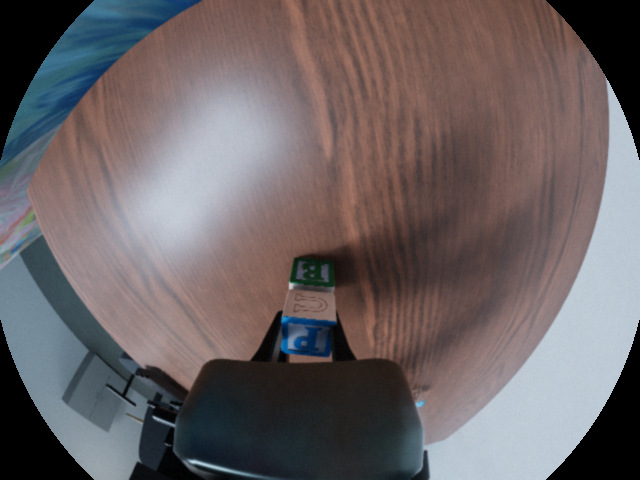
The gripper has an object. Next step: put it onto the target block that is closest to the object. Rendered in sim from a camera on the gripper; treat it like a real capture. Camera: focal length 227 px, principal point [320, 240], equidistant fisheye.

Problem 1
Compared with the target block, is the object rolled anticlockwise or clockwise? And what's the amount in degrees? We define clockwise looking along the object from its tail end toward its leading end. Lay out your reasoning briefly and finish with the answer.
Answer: Across its leading end, its midline runs from [287, 306] to [331, 310]
Matched to the target block, that would run from [287, 306] to [331, 310]
So it's rolled about 0°
So: 0°

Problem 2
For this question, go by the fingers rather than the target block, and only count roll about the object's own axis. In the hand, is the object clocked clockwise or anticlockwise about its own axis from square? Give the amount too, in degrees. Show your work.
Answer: Across its leading end, its midline runs from [287, 306] to [331, 310]
Square in the fingers, that would run from [287, 309] to [331, 307]
So it's rolled about 11° clockwise
So: clockwise, 11°

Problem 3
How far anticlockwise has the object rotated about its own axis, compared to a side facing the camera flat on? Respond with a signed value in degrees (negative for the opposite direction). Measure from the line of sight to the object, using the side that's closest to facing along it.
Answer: -1

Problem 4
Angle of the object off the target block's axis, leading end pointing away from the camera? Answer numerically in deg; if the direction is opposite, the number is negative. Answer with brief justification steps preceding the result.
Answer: If it were straight, the object would be seen about 47° from end-on
It's seen about 37° from end-on
Its tail end leans 47 - 37 = 10° nearer to the camera, so its leading end points further from the camera
So: 10

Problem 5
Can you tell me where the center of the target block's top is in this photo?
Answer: [310, 300]

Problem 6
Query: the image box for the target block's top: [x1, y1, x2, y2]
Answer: [288, 281, 334, 316]

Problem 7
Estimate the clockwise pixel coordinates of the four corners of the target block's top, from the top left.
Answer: [289, 281], [334, 286], [328, 316], [288, 312]

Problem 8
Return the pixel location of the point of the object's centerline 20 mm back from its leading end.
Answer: [308, 327]

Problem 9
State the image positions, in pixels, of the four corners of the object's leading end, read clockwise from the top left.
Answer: [288, 287], [334, 292], [328, 327], [287, 323]

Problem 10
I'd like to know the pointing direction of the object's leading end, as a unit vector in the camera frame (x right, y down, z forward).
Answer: [0.01, -0.33, 0.94]

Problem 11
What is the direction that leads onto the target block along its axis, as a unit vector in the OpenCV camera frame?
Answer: [0.02, -0.49, 0.87]

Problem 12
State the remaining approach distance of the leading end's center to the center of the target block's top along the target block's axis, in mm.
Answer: 5.1 mm

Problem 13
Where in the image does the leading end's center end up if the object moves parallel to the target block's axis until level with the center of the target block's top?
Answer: [310, 303]

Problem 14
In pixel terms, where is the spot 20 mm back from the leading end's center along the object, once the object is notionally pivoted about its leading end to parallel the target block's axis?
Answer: [308, 331]
